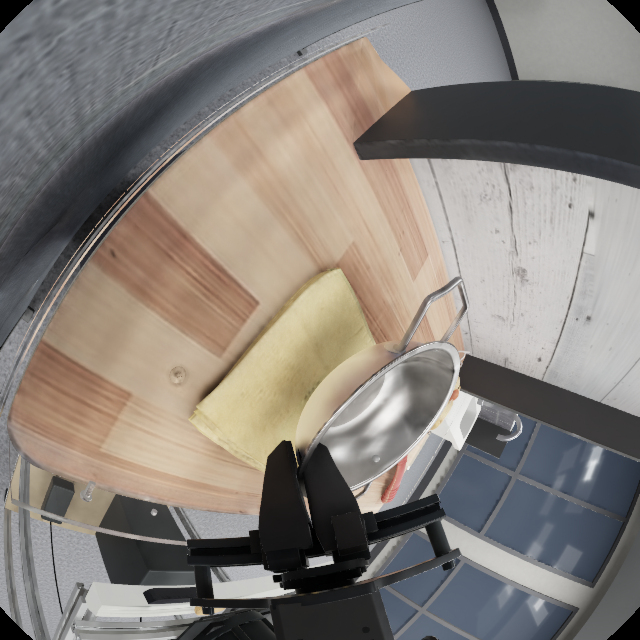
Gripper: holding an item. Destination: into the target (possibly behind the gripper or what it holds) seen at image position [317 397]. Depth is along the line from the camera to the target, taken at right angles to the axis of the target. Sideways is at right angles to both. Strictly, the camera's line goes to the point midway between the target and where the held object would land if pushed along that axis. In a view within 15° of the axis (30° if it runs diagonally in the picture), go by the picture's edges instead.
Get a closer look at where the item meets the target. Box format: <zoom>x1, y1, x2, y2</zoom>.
<zoom>140, 120, 510, 490</zoom>
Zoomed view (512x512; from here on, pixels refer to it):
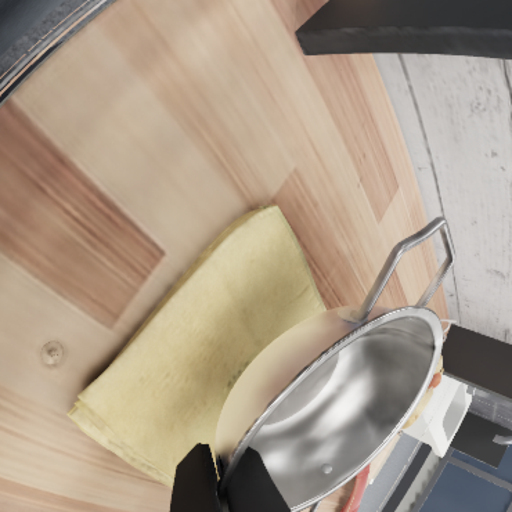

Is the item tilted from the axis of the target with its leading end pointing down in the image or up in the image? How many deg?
15° up

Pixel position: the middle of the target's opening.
x=246, y=383

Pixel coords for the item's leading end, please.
x=292, y=379

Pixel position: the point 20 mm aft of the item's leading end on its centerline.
x=326, y=414

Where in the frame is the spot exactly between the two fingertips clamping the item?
x=216, y=457

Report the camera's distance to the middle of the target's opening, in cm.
16.4 cm

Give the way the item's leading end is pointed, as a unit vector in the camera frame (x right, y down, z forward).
[-0.53, -0.47, 0.71]

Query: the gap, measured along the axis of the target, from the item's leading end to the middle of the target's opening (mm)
17.4

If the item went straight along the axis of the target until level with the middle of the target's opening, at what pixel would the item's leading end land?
x=259, y=361

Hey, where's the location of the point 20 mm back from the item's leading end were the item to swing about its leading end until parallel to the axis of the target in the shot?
x=334, y=402
